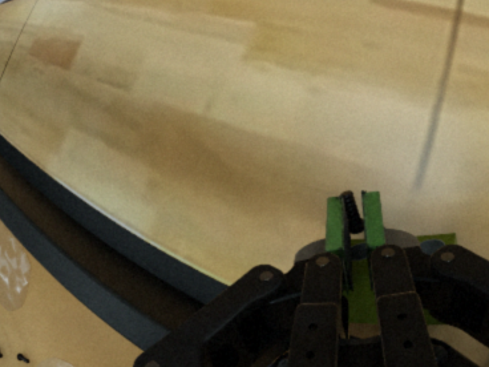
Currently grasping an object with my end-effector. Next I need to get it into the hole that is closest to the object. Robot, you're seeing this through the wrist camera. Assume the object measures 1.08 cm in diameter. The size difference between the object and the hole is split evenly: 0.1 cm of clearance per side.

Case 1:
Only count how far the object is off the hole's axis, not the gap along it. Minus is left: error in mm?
2.1 mm
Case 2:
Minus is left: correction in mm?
-2.1 mm
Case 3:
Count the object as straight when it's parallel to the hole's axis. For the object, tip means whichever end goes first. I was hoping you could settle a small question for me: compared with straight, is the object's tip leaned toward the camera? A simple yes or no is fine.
Yes
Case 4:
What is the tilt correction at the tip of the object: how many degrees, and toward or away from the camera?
5° away from the camera
